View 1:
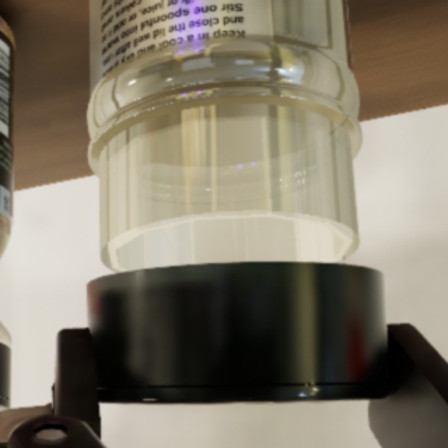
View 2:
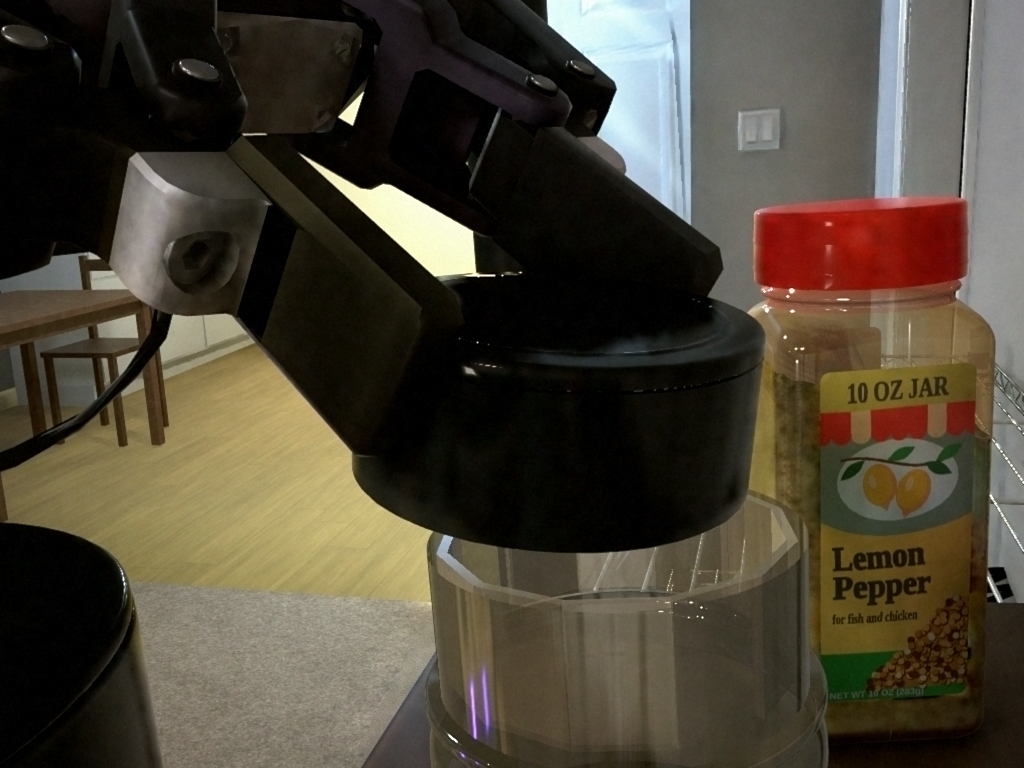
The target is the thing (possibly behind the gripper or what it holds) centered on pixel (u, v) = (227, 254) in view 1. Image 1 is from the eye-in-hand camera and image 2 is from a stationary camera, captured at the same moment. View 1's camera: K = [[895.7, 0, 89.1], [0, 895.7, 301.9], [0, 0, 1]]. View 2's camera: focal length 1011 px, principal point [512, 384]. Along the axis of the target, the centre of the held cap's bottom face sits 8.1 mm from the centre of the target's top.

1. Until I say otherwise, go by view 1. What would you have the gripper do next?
Tilt the held cap's tail end 9 degrees toward the camera, pivoting on its leading end. Shift the held cap 10 mm away from the camera. Then push it straight on.
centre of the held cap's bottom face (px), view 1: [231, 281]
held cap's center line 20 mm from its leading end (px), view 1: [235, 389]
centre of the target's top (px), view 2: [613, 530]
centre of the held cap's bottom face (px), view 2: [549, 465]
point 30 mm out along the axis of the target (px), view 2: [601, 310]
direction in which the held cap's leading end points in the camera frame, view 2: [-0.05, 0.95, 0.30]
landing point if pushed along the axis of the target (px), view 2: [552, 520]
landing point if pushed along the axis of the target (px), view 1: [229, 239]
